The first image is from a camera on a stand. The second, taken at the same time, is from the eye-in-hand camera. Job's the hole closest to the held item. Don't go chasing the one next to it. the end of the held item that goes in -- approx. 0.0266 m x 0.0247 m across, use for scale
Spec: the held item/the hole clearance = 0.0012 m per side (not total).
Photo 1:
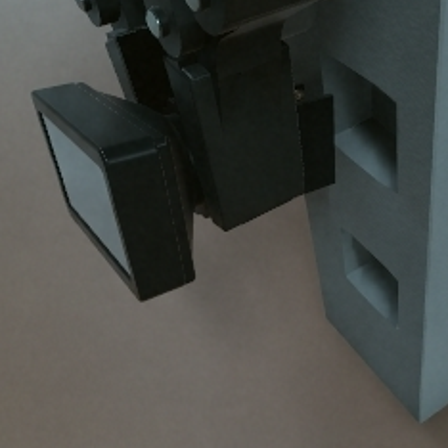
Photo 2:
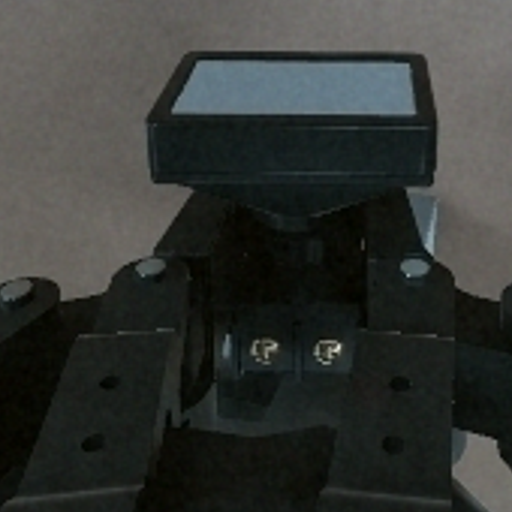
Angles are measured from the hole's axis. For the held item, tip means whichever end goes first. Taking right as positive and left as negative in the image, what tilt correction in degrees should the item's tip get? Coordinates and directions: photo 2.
-5.6°

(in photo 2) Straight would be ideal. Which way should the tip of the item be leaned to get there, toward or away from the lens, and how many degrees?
Toward the lens, 12.0°

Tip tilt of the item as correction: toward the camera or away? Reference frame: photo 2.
As correction, the tip should be tilted 12.0° toward the camera.

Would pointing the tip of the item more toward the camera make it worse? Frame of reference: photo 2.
No

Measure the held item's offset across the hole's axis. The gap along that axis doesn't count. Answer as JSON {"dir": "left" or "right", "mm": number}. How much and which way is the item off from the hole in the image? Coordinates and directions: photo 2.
{"dir": "right", "mm": 18.3}

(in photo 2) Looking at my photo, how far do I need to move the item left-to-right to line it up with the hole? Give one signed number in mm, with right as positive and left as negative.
-18.3 mm

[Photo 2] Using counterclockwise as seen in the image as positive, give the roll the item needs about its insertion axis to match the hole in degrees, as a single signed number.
-10.5

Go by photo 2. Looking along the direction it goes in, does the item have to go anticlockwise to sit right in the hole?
No

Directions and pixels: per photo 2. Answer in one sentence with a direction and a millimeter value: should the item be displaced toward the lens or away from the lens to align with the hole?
It should be displaced 2.5 mm toward the lens.
